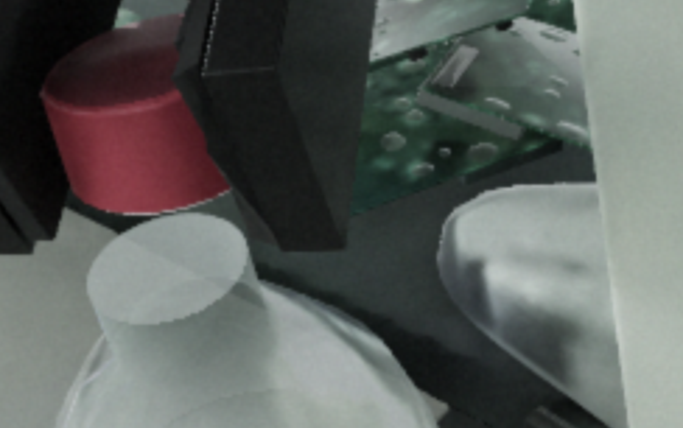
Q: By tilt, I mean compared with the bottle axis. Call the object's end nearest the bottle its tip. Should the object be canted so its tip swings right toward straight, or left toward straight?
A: Right

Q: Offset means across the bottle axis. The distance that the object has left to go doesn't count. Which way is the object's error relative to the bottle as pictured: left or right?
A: Right

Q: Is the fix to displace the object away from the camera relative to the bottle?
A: Yes

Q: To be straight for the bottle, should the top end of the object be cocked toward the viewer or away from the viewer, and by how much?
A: Toward the viewer, 4°
